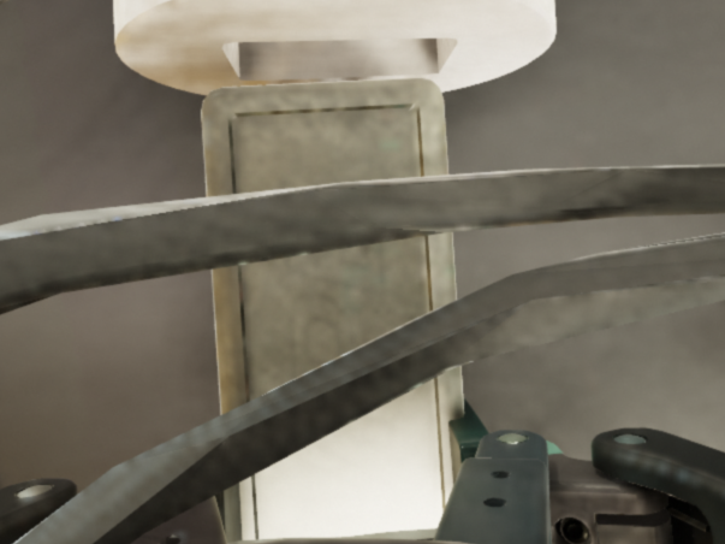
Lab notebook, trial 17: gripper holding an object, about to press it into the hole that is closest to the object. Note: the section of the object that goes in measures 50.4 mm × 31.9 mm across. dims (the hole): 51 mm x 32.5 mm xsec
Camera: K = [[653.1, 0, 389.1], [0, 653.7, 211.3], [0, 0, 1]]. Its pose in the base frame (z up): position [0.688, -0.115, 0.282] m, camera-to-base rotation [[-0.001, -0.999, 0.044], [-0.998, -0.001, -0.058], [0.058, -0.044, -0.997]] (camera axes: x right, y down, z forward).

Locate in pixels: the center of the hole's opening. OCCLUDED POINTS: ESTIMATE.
(341, 60)
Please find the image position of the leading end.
(323, 93)
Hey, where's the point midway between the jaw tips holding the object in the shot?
(347, 444)
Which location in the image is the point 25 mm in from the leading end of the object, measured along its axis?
(331, 203)
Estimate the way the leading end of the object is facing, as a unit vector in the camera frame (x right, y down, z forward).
[-0.07, -1.00, 0.01]
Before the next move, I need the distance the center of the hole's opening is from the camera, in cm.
15.8 cm
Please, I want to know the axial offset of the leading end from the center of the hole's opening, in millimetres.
8.7
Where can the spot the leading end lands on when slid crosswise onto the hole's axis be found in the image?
(343, 97)
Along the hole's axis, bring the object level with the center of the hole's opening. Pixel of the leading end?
(321, 55)
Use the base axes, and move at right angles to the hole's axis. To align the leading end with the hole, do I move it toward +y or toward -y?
-y
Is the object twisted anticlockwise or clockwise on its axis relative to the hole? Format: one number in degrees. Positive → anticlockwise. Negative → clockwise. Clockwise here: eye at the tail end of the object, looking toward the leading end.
-0.1
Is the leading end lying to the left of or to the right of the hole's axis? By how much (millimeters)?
4.4 mm left
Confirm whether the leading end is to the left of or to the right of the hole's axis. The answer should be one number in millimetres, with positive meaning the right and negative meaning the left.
-4.4
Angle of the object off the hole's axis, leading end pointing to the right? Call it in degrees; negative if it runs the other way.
-1.1
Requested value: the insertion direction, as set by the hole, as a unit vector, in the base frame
[1.00, 0.06, 0.00]
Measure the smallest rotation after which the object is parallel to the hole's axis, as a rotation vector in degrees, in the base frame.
[0, 2, -1]
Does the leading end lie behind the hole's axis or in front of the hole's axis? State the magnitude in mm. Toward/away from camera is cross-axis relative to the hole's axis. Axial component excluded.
5.1 mm in front
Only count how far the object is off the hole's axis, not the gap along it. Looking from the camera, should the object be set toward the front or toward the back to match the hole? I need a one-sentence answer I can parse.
It should be set toward the back.
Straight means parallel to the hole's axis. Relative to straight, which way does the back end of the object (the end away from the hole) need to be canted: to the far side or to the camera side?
Camera side
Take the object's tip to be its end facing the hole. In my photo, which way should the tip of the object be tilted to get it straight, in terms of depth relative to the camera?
Away from the camera
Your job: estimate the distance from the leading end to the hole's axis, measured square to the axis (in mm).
6.8
